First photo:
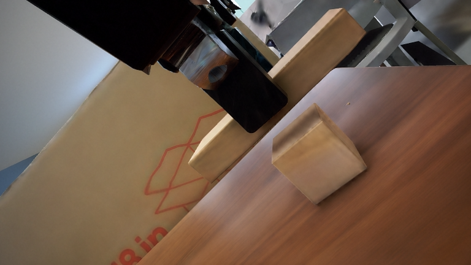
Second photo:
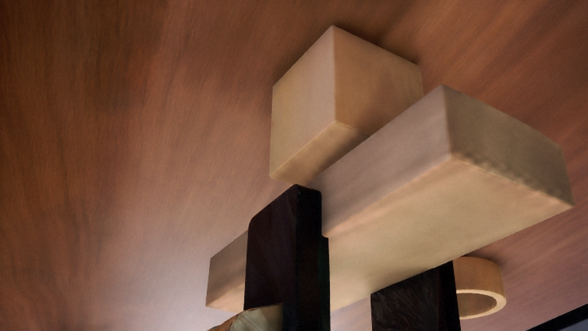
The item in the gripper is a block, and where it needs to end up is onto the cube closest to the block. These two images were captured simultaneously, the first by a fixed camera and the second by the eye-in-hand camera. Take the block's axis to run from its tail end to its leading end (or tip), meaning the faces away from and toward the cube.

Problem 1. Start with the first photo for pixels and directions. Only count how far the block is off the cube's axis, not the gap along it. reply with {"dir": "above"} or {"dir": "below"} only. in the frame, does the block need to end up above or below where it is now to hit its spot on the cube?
{"dir": "below"}
